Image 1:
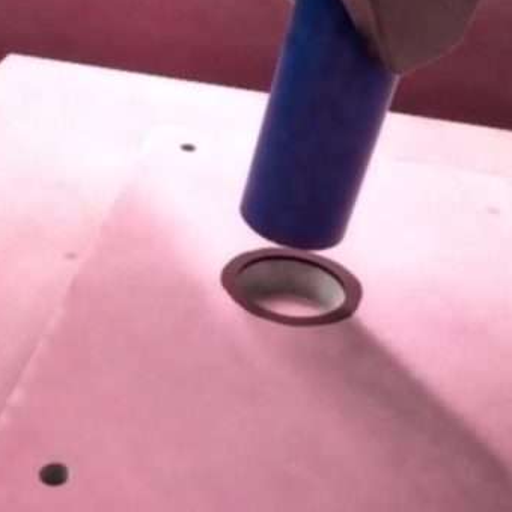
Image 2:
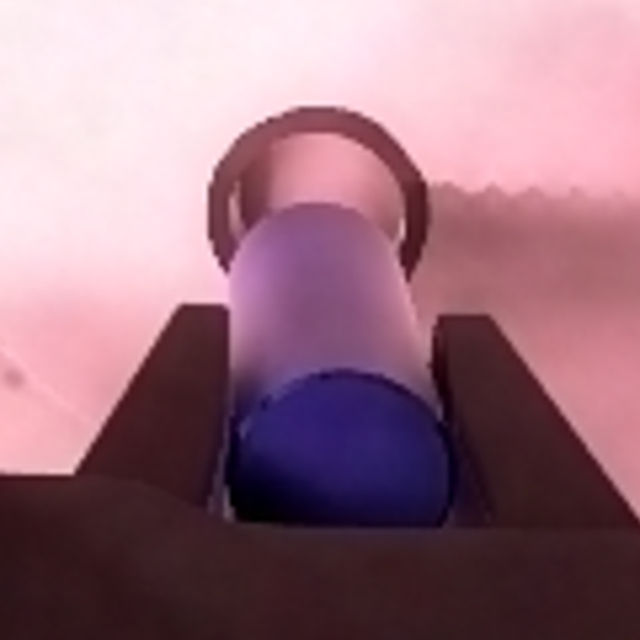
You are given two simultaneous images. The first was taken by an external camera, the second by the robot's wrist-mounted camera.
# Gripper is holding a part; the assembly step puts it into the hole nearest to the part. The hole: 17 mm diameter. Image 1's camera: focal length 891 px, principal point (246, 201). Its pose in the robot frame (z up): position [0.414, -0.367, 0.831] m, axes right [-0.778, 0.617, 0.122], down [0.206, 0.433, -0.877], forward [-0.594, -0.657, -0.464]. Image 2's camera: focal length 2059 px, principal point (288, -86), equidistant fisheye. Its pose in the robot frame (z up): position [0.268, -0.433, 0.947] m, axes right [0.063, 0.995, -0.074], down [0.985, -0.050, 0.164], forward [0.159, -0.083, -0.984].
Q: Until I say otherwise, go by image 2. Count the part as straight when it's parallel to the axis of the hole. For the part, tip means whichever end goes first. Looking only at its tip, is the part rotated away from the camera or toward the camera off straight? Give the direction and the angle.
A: Away from the camera, 4.9°
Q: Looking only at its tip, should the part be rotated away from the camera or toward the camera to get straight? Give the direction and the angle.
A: Toward the camera, 4.9°
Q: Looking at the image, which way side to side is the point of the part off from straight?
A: Left
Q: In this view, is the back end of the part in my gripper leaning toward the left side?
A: No
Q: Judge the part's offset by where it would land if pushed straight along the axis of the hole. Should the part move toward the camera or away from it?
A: toward
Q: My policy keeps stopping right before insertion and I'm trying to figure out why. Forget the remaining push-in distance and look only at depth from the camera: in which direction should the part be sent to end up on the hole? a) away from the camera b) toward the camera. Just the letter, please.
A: b
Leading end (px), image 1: (291, 221)
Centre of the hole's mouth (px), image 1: (291, 284)
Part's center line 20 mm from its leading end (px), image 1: (329, 99)
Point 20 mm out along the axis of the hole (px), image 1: (311, 169)
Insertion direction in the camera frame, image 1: [-0.12, 0.88, 0.46]
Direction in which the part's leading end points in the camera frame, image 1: [-0.23, 0.84, 0.49]
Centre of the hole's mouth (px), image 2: (317, 217)
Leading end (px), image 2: (315, 284)
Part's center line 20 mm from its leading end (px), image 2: (323, 349)
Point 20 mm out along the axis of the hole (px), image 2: (303, 286)
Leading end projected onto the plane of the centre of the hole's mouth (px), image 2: (323, 243)
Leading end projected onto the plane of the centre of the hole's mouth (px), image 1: (280, 290)
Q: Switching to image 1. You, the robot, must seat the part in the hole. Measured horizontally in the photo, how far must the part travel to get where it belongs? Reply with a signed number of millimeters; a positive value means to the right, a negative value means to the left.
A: +1.6 mm
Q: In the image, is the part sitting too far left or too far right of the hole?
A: Left
